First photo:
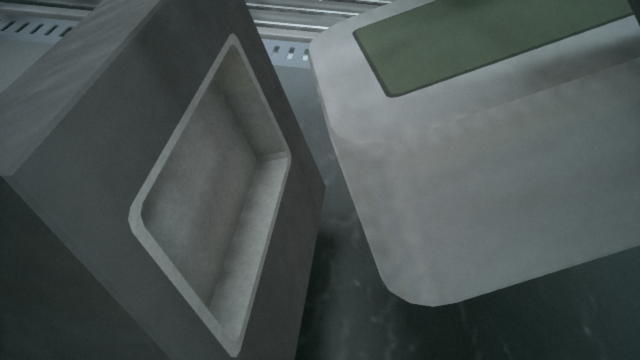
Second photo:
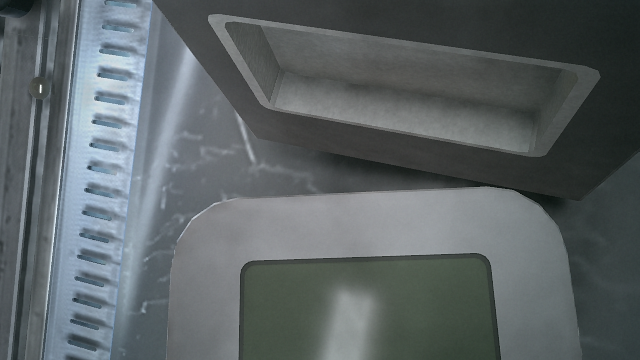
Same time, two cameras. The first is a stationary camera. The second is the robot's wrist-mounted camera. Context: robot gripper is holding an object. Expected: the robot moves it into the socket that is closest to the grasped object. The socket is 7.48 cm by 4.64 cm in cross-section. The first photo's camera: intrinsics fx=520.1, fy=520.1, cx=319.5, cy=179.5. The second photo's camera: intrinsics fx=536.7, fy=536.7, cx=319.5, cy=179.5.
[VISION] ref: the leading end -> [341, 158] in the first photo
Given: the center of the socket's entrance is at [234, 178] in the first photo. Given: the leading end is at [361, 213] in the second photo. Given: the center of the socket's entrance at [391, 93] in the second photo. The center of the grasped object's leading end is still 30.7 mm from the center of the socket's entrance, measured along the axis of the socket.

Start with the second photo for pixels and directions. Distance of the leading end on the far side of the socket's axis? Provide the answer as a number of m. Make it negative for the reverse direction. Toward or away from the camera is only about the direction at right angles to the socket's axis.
0.0002
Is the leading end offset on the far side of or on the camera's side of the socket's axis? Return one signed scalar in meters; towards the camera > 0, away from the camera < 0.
-0.0002
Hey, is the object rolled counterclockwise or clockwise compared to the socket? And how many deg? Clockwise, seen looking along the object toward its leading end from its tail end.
Clockwise, 4°
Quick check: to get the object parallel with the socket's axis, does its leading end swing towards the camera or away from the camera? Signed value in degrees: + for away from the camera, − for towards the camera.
-1
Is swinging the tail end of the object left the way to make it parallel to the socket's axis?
Yes
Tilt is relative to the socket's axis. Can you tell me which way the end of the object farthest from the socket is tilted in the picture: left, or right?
Right
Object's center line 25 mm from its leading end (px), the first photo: [435, 126]
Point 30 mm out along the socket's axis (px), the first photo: [338, 158]
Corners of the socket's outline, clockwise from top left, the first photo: [233, 40], [289, 157], [236, 346], [135, 215]
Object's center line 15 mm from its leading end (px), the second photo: [364, 279]
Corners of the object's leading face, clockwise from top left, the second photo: [206, 195], [520, 181], [476, 226], [254, 234]
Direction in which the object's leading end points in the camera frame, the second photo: [-0.02, -0.96, 0.27]
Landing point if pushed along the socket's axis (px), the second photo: [391, 93]
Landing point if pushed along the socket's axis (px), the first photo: [235, 178]
